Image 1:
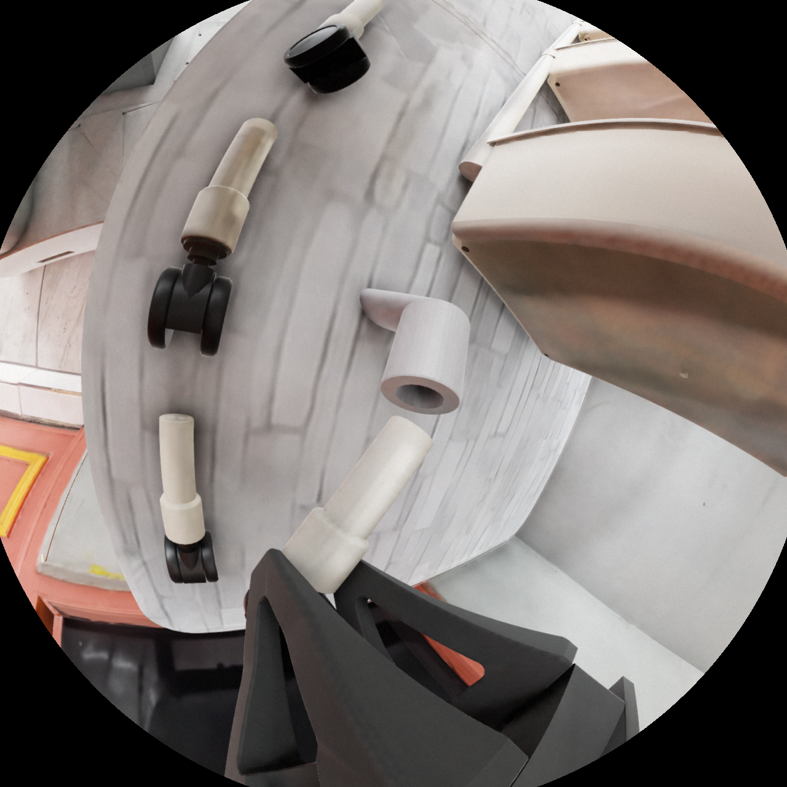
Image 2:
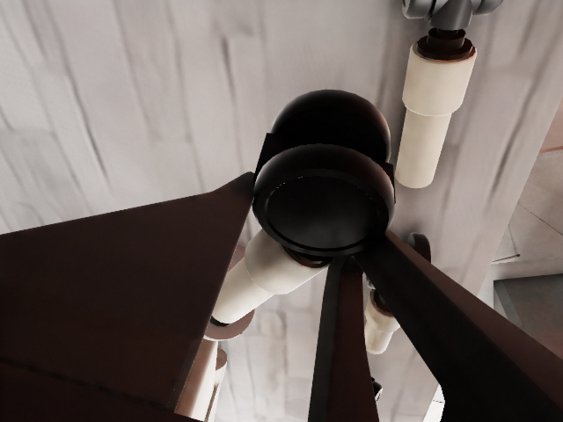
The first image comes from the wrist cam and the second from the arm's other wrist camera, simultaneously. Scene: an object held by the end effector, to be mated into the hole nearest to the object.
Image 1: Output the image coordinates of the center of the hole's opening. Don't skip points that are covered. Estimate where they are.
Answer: (419, 397)
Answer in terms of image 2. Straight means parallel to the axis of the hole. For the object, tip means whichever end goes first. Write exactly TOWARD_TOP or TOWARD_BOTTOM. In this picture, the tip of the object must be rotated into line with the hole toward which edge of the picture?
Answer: TOWARD_TOP
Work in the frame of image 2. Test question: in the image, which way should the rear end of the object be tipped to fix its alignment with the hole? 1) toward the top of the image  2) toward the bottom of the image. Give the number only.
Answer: 2
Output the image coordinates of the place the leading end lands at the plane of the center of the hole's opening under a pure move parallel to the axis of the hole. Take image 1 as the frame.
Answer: (420, 397)
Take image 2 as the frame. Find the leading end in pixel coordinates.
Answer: (225, 303)
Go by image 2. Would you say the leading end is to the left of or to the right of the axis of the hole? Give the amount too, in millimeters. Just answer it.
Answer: 0 mm
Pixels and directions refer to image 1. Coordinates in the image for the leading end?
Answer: (413, 430)
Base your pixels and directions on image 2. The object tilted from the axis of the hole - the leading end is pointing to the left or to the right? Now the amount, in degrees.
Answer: left, 16°
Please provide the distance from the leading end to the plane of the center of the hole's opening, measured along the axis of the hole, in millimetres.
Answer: 12 mm
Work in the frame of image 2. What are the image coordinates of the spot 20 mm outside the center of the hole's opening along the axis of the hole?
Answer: (229, 300)
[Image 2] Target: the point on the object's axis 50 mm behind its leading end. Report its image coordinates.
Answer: (295, 245)
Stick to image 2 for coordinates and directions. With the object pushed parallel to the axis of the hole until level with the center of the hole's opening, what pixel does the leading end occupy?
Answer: (222, 305)
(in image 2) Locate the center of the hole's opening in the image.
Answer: (223, 305)
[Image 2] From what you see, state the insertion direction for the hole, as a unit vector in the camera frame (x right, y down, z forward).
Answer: [-0.25, 0.33, 0.91]
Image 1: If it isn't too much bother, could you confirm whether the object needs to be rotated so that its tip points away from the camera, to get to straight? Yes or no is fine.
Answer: Yes
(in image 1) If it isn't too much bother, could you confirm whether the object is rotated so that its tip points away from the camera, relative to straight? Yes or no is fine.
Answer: No
